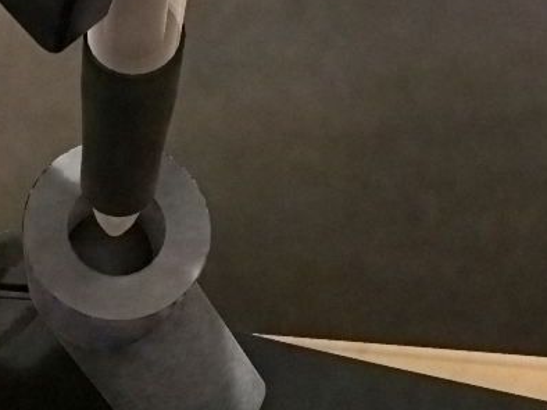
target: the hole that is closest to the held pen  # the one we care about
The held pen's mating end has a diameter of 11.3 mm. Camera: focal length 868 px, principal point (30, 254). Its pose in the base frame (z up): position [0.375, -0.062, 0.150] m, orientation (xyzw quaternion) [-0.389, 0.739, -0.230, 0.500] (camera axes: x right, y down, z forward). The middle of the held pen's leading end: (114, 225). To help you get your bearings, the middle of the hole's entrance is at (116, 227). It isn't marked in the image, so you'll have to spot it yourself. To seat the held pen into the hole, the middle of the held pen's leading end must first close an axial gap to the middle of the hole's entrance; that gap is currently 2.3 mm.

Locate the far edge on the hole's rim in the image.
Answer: (129, 182)
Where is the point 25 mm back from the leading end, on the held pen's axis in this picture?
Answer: (119, 160)
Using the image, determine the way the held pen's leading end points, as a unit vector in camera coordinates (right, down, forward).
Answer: [0.06, 0.33, 0.94]
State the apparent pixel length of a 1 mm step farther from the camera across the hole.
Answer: 5.8
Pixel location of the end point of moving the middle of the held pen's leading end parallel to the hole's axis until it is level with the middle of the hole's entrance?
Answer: (113, 229)
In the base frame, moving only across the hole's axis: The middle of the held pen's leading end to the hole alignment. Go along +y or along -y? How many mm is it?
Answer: 1 mm -y
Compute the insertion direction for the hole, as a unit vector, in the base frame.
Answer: [0.81, 0.16, -0.56]
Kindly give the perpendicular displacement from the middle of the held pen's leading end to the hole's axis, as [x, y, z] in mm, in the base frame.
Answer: [0.1, -0.5, -0.1]
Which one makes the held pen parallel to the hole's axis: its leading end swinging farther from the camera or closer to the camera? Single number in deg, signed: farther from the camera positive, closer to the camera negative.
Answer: 6
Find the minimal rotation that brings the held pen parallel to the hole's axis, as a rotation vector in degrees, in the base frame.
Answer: [0, -7, -2]
